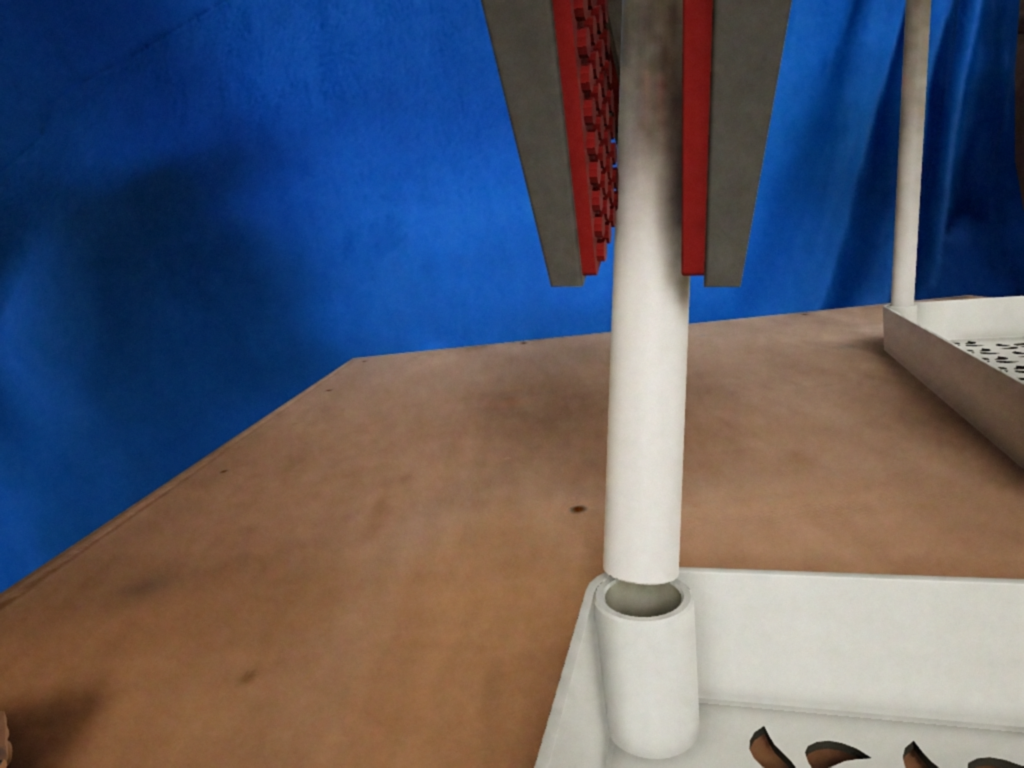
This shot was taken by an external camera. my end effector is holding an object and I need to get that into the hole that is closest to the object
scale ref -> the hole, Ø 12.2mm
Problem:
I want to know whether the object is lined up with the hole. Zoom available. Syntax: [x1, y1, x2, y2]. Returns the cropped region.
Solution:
[540, 370, 910, 740]
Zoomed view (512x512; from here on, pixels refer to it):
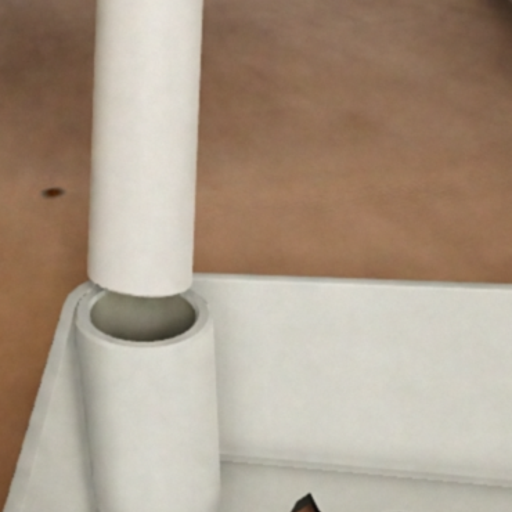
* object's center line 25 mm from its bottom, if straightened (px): (125, 77)
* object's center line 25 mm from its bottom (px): (146, 70)
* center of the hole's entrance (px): (142, 310)
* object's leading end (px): (138, 279)
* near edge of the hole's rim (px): (144, 340)
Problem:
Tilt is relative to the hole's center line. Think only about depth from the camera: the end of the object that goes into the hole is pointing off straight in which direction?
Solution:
Toward the camera
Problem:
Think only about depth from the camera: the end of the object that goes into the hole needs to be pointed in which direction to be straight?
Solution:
Away from the camera
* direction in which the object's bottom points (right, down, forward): [-0.03, 1.00, 0.04]
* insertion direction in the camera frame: [0.10, 0.97, 0.20]
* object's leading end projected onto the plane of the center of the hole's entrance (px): (140, 308)
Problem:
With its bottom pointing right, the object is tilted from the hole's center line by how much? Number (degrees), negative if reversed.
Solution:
-6
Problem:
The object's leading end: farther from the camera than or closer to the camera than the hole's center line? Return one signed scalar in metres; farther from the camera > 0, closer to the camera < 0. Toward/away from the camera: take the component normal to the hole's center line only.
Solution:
0.0005
